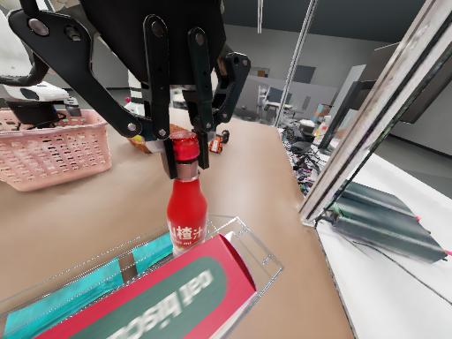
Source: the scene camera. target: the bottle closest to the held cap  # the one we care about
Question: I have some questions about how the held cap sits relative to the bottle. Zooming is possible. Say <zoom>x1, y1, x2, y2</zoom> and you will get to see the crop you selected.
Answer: <zoom>140, 100, 240, 200</zoom>
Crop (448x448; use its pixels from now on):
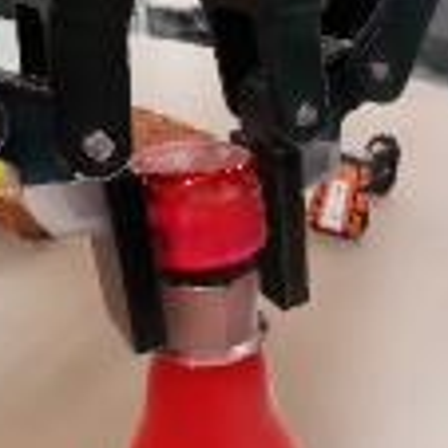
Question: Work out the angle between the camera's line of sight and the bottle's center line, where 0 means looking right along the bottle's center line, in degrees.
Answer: 61
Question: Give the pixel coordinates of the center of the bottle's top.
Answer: (204, 261)
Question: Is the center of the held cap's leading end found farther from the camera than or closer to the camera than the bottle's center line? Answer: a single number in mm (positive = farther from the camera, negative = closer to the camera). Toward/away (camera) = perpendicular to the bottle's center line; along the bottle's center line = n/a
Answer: 1.7
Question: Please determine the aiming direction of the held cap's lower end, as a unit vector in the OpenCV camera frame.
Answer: [-0.02, 0.85, 0.52]
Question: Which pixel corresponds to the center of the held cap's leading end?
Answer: (202, 240)
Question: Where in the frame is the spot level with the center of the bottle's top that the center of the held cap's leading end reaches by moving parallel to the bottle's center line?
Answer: (202, 257)
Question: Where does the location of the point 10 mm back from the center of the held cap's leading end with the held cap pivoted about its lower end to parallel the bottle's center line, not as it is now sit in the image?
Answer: (200, 199)
